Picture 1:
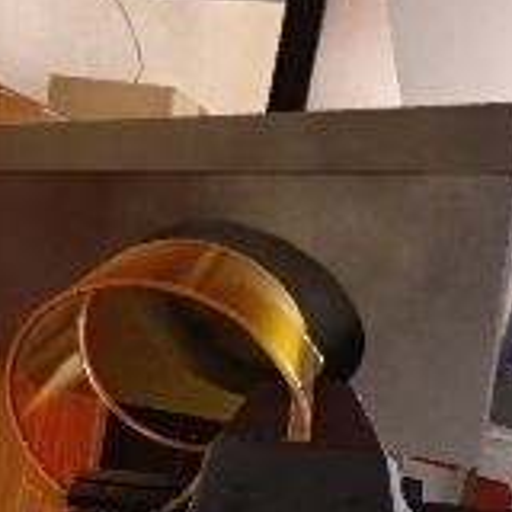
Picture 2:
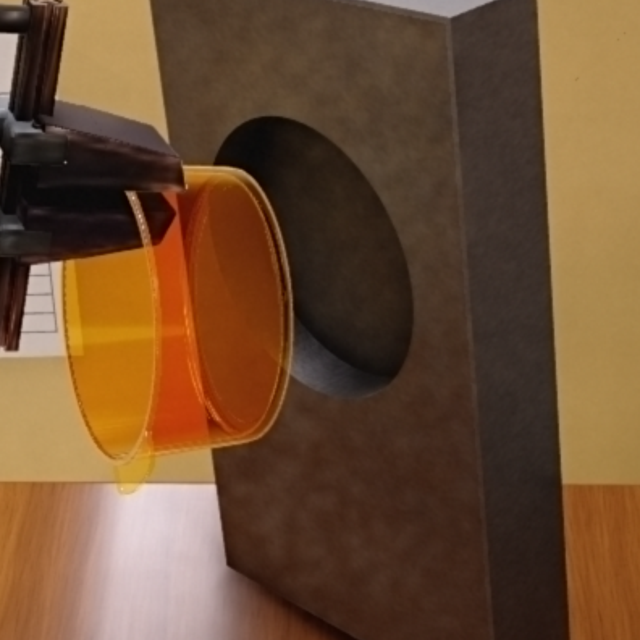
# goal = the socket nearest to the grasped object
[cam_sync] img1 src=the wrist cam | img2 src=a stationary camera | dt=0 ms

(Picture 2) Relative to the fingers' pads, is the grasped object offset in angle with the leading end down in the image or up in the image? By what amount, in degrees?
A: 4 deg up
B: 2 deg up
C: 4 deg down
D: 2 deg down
A

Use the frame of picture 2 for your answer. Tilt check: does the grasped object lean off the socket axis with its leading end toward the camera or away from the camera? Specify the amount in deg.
toward, 10 deg

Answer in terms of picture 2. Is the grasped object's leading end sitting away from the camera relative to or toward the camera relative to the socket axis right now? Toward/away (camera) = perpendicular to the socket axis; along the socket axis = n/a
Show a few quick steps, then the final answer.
Picture 2: leading end at [239, 304], socket at [305, 259]
Picture 1: leading end at [191, 353], socket at [239, 323]
Let g be the gap along the axis, d the offset away from picture 2's camera, and s the offset downward in picture 2
s ≈ 3.5 mm
In picture 2 it looks 22.4 mm out along the axis: 0.81 g + 0.59 d = 22.4
In picture 1 it looks 15.7 mm out along the axis: 0.78 g - 0.31 d + 0.55 s = 15.7
Solving: g = 21.2 mm, d = 8.9 mm
Answer: away
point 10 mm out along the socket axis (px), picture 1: [229, 344]
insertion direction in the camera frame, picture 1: [0.36, -0.73, 0.58]
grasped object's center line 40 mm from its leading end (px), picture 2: [106, 313]
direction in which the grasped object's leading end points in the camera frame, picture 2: [0.94, -0.06, 0.35]
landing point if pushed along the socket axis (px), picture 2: [294, 278]
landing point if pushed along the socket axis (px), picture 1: [215, 308]

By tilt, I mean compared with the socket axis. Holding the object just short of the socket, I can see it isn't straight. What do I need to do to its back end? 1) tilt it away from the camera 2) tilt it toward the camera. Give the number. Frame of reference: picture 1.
1

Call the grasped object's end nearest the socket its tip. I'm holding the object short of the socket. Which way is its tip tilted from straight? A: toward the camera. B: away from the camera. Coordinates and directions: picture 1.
B
